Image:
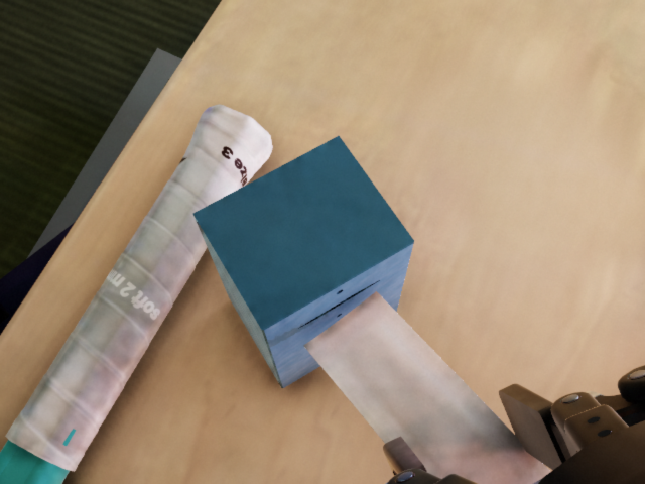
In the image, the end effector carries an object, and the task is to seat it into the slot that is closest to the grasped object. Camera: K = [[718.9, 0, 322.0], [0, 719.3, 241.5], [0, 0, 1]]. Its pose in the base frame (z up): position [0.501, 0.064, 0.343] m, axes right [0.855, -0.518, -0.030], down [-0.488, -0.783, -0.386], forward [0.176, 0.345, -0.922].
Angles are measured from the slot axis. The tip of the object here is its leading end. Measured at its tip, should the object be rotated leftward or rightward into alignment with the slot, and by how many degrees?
Rightward, 8.4°
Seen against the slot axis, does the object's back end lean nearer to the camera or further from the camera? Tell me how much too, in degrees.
Nearer, 11.9°
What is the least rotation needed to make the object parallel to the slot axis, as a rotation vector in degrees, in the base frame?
[13, 0, -7]
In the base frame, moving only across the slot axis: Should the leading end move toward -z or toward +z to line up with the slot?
+z
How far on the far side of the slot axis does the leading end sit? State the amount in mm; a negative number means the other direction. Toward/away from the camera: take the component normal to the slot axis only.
2.6
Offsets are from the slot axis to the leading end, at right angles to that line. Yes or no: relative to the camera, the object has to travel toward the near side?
Yes
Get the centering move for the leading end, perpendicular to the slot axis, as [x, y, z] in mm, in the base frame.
[2.1, 0.0, 3.0]
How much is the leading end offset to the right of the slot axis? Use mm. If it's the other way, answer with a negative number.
-2.5
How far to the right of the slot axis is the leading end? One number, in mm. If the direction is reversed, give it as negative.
-2.5
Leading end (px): (340, 318)
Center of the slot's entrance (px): (339, 304)
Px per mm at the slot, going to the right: 2.6
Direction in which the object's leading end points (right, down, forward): [-0.59, -0.62, 0.52]
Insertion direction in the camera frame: [-0.52, -0.78, 0.34]
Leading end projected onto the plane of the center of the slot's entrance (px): (334, 309)
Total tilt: 14.5°
